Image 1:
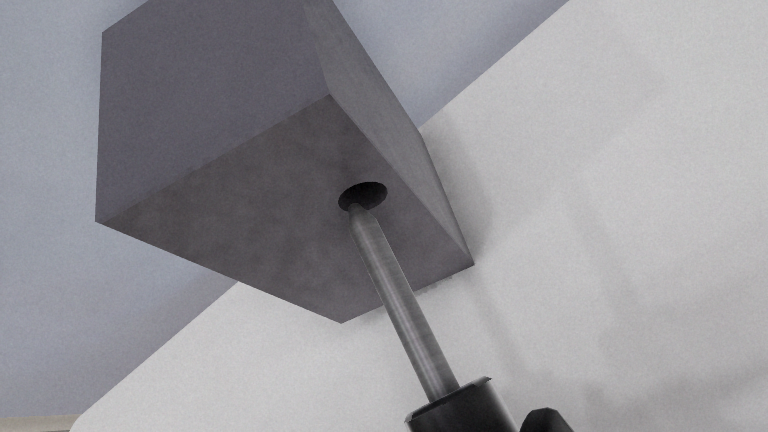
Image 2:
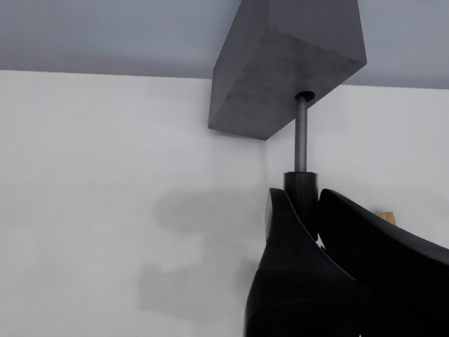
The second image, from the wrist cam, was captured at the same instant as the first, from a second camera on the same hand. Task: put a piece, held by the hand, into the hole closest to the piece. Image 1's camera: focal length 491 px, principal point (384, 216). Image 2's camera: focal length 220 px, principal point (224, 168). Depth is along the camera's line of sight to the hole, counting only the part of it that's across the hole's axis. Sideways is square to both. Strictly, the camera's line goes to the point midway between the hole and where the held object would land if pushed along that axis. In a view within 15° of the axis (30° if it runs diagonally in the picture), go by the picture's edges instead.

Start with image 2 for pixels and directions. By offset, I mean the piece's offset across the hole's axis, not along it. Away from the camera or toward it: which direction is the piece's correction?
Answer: Away from the camera.
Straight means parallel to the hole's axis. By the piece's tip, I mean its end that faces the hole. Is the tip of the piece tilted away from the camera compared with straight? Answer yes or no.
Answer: no
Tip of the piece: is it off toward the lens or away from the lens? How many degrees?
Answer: Toward the lens, 13°
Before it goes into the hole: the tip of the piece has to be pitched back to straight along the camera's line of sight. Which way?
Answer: Away from the lens
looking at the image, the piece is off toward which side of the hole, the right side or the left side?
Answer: the left side
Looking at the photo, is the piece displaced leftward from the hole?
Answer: Yes
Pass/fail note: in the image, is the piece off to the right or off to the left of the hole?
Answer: Off to the left
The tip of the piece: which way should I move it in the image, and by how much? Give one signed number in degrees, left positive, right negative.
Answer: 3°
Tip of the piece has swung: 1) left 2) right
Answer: 2
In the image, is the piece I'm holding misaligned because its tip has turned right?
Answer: Yes
